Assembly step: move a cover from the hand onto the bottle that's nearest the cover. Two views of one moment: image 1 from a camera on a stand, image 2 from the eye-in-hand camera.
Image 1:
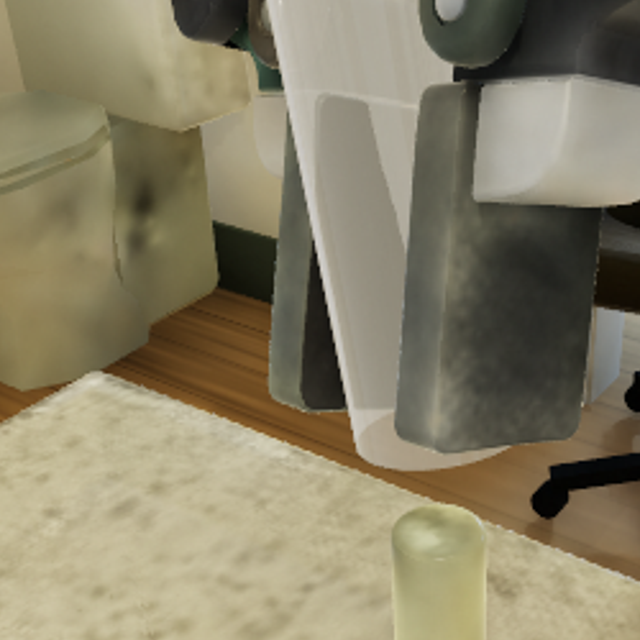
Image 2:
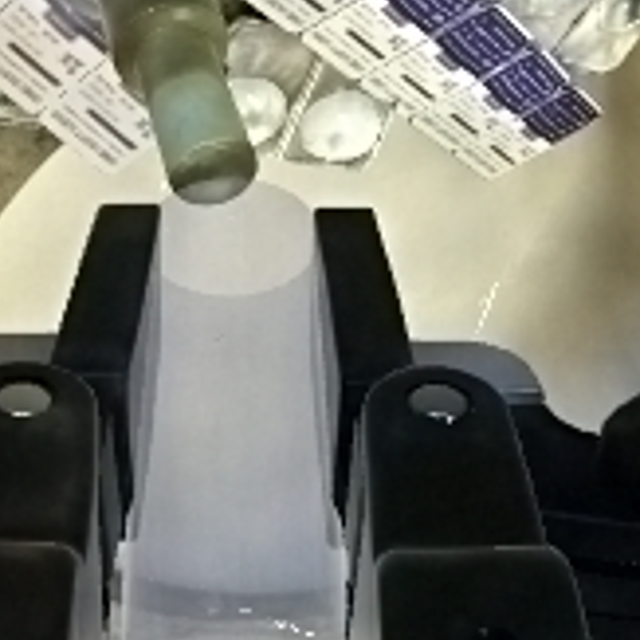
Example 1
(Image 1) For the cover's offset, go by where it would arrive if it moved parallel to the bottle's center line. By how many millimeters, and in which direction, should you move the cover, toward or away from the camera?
2.0 mm toward the camera

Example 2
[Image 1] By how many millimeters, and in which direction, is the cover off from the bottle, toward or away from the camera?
2.0 mm away from the camera

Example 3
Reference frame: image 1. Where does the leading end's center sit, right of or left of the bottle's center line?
right

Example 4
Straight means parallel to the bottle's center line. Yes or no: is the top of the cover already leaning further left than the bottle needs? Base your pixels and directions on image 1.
yes

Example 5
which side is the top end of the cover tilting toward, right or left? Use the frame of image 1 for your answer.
left

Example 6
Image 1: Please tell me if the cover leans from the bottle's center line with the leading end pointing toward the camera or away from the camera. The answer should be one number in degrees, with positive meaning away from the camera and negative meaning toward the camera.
-10
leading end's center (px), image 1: (443, 431)
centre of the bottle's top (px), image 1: (438, 529)
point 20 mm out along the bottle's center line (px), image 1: (437, 392)
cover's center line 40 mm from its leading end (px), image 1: (386, 94)
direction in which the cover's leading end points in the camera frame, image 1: [0.15, 0.92, 0.35]
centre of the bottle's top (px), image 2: (215, 177)
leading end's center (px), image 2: (231, 240)
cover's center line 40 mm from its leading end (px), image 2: (233, 531)
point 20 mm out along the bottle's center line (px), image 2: (254, 288)
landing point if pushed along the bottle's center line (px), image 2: (206, 168)
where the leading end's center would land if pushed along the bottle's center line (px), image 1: (443, 518)

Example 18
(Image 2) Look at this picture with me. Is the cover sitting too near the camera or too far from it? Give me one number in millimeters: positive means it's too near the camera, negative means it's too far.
+2.0 mm

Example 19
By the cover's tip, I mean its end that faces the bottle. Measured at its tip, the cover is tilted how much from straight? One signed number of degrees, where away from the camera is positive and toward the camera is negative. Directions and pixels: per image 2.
+3°

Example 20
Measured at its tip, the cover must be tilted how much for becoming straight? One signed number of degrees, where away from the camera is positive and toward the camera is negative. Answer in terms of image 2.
-3°
